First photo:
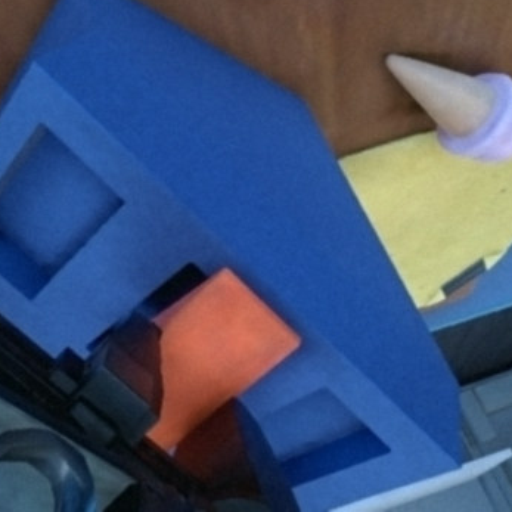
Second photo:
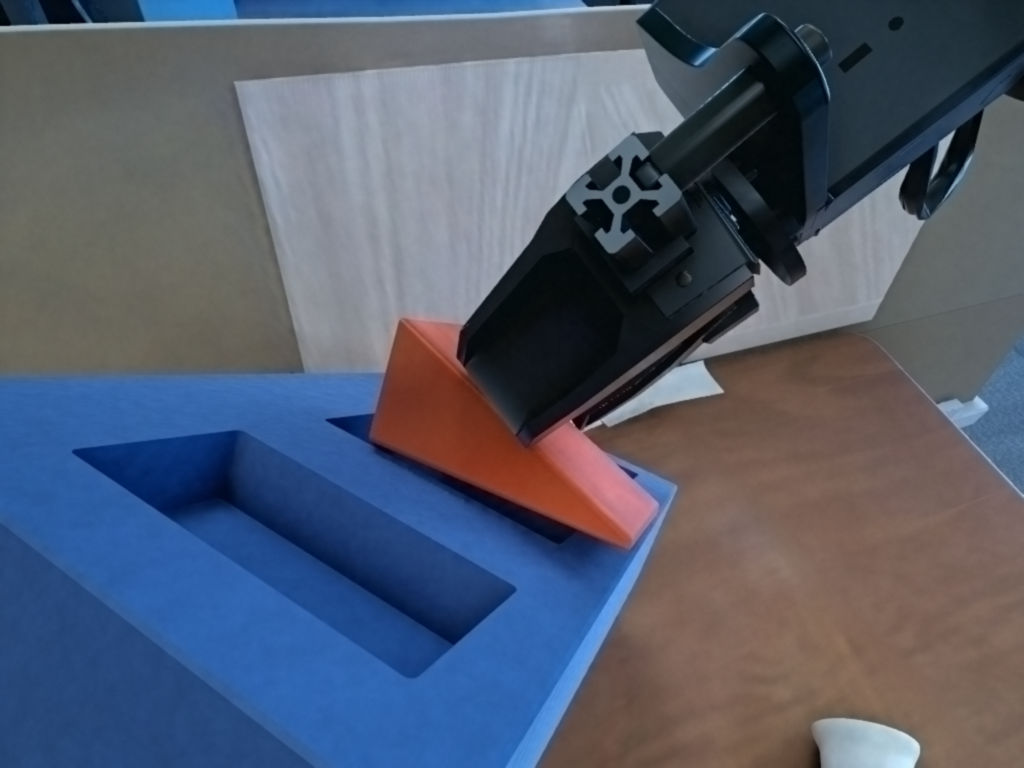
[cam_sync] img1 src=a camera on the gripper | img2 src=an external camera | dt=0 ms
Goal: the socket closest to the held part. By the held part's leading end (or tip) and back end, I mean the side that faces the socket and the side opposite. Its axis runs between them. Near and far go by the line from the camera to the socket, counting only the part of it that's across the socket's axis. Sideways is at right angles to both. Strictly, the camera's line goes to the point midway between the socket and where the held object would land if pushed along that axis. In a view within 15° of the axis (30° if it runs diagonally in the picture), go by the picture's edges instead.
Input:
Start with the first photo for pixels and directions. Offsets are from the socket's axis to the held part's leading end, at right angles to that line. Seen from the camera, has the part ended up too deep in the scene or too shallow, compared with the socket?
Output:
Too shallow
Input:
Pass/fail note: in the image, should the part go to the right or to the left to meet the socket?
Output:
To the left
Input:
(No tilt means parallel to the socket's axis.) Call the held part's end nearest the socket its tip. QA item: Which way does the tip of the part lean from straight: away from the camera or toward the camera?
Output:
The tip leans 5° toward the camera.
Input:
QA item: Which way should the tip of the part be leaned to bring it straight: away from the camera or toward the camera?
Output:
The tip should be leaned 5° away from the camera.
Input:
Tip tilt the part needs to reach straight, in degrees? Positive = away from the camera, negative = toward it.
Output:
+5°
